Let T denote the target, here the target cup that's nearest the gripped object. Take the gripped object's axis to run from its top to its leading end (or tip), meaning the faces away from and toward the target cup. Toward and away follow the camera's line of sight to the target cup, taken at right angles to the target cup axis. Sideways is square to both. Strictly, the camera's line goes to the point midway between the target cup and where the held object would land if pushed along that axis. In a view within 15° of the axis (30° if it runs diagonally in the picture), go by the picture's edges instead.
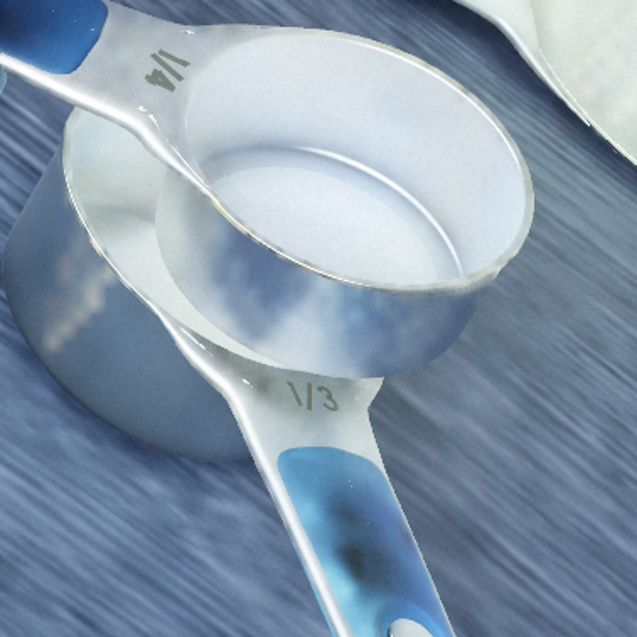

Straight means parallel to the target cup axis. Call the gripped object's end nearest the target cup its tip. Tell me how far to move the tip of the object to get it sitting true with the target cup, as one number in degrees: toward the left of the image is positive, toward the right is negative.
12°
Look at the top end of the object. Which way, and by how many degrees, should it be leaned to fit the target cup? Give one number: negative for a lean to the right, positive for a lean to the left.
-12°
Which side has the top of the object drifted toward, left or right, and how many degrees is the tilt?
Left, 12°
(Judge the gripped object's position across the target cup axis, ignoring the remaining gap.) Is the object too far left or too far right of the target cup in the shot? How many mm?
Right, 14 mm
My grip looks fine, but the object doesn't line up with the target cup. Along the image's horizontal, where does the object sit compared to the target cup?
To the right of it.
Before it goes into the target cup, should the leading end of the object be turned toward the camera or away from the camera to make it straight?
toward
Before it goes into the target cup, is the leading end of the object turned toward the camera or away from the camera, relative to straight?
away
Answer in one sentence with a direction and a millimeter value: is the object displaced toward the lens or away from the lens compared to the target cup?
It is displaced 7 mm toward the lens.
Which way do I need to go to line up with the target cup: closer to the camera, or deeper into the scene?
Deeper into the scene.
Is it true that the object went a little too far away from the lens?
No
